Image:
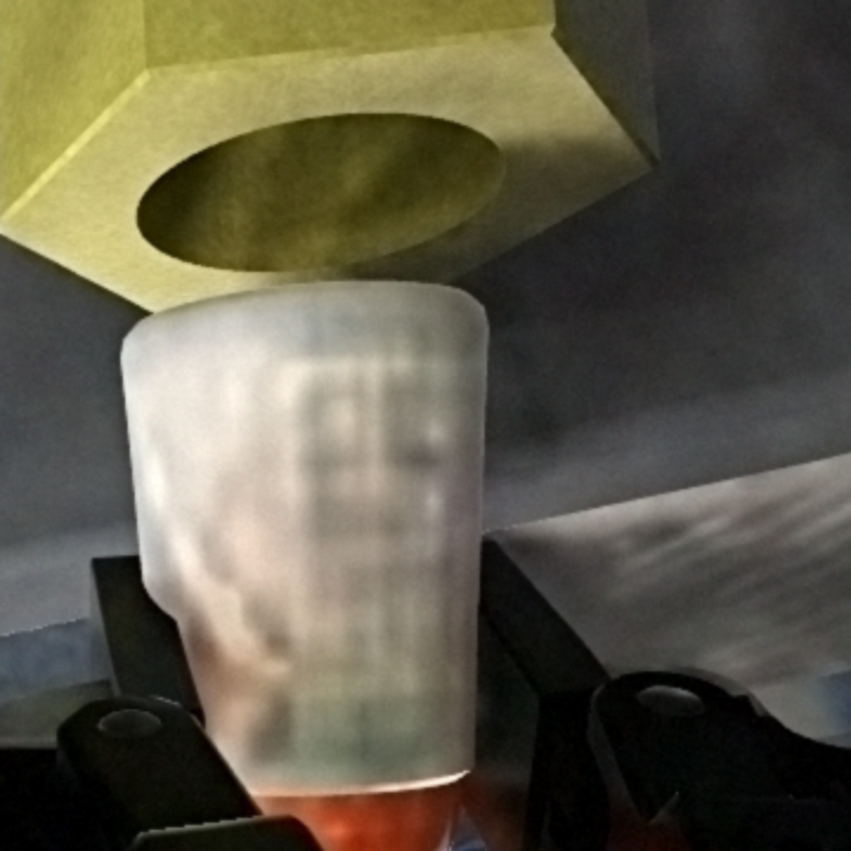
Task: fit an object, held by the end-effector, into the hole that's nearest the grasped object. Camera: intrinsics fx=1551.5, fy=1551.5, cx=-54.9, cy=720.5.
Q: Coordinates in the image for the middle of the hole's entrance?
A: (316, 201)
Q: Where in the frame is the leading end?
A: (298, 313)
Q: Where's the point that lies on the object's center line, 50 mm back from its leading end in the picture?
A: (315, 816)
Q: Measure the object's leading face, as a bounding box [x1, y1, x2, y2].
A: [124, 274, 482, 344]
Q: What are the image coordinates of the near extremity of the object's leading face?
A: (294, 278)
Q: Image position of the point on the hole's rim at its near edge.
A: (312, 117)
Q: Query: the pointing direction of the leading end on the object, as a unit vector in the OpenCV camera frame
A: [-0.05, -1.00, -0.07]
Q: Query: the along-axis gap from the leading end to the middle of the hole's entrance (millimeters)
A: 13.7 mm
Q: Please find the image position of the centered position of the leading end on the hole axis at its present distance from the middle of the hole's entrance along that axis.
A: (324, 330)
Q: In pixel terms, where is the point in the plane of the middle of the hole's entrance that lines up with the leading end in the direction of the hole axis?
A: (290, 180)
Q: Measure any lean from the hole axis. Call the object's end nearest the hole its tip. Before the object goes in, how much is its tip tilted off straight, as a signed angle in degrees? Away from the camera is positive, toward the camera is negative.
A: -10°
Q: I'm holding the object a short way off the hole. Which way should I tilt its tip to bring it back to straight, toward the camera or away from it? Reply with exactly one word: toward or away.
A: away
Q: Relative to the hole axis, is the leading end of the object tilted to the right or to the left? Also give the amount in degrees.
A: right, 2 deg
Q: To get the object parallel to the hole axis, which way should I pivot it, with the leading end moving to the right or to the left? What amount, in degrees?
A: left, 2 deg
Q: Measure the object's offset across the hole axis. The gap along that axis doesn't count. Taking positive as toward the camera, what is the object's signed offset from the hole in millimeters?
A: +5.9 mm
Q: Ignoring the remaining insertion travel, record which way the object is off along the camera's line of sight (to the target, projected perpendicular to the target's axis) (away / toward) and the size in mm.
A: Toward, 5.9 mm
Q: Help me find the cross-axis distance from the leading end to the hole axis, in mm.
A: 6.4 mm
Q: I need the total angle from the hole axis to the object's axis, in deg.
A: 10 deg
